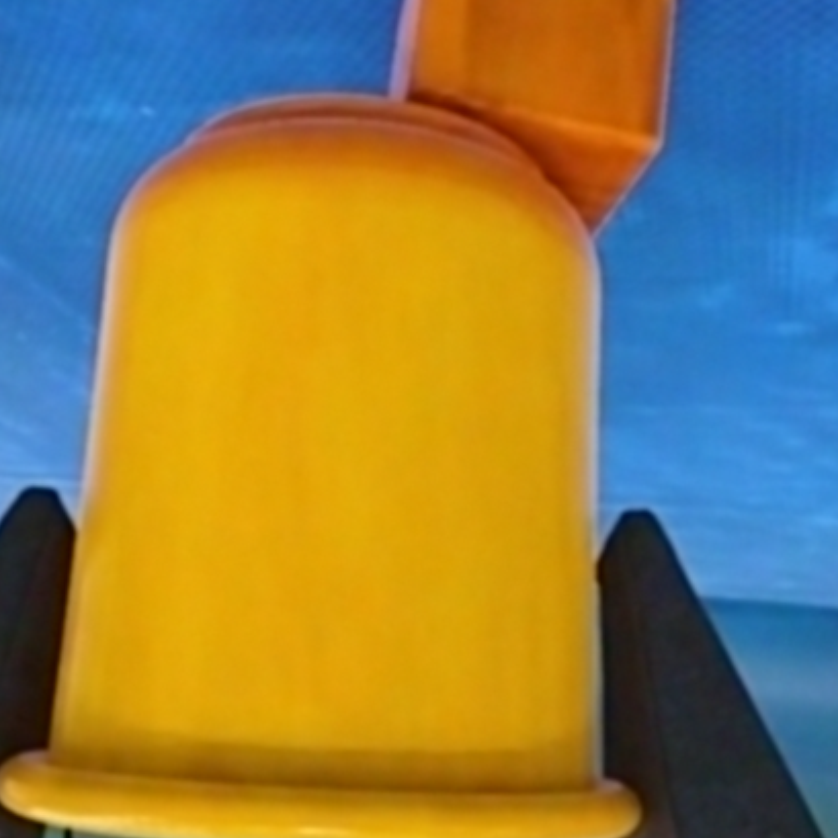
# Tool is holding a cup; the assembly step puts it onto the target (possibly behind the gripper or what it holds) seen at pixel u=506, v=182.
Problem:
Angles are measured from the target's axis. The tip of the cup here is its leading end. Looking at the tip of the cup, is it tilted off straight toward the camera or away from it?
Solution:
Toward
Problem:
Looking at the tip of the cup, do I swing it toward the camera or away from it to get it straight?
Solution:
Away
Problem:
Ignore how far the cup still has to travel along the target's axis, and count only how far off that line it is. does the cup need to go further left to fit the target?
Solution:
no
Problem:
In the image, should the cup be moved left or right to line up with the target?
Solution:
Right
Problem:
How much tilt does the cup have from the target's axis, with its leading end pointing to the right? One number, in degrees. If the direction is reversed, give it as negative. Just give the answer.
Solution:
-4
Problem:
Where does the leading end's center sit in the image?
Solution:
(364, 188)
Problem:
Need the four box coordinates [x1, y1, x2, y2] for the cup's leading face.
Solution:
[179, 92, 547, 258]
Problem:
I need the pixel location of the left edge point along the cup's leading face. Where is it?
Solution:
(180, 174)
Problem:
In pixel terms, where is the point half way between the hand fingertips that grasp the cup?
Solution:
(342, 563)
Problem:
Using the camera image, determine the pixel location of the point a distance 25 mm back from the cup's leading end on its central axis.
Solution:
(349, 421)
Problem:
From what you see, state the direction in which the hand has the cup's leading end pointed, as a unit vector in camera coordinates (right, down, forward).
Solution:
[0.05, -0.99, 0.14]
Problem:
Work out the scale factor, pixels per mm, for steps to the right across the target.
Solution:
9.5
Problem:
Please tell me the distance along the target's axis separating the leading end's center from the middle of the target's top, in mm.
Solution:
3.0
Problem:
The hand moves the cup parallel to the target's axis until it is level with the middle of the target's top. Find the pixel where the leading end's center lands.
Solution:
(368, 162)
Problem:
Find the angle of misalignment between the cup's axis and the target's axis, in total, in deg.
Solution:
6
